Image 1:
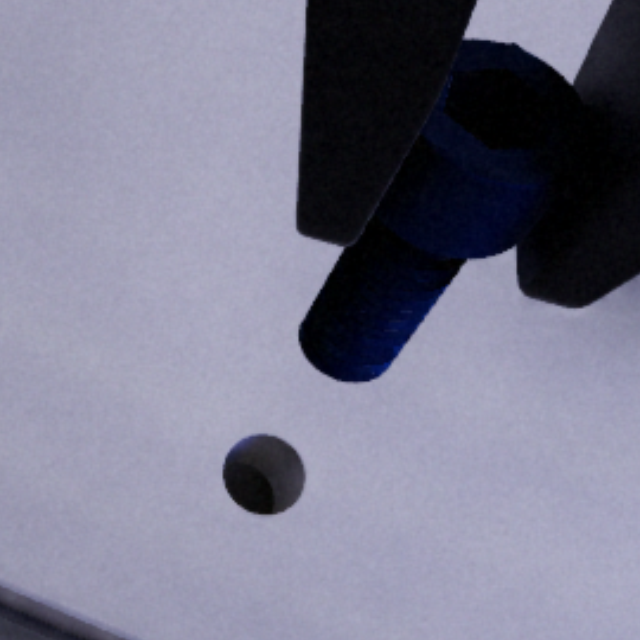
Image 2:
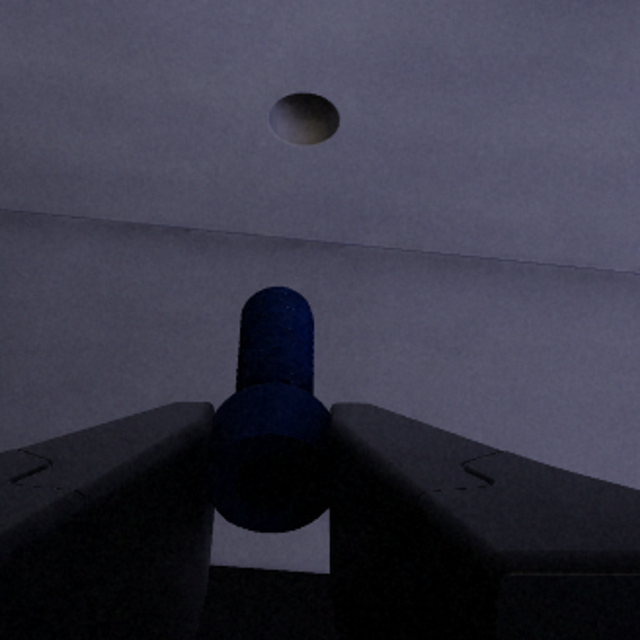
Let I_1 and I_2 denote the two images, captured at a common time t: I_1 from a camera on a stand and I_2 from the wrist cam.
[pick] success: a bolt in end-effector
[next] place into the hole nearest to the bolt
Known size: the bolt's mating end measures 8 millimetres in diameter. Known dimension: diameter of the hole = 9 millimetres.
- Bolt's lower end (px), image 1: [344, 345]
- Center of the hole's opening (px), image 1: [263, 474]
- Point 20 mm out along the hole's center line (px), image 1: [312, 430]
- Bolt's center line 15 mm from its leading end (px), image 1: [415, 236]
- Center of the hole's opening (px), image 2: [304, 120]
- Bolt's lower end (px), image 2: [277, 316]
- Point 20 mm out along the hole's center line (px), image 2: [300, 231]
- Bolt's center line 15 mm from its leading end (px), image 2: [274, 399]
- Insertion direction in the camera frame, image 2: [0.00, -0.73, 0.69]
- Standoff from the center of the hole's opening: 35.9 mm
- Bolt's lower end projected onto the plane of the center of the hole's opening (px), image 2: [286, 103]
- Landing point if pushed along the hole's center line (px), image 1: [250, 444]
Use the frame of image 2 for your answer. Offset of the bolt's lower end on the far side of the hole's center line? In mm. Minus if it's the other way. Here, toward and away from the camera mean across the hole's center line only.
-2.8
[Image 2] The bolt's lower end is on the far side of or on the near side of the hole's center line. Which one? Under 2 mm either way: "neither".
Near side
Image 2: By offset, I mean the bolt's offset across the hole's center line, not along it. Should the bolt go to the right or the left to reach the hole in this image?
The right
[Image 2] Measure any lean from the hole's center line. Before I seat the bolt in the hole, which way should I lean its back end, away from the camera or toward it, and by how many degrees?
Away from the camera, by 15 degrees.
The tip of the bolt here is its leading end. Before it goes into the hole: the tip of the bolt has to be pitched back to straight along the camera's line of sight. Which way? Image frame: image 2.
Toward the lens
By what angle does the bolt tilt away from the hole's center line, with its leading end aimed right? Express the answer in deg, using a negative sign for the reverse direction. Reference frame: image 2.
0
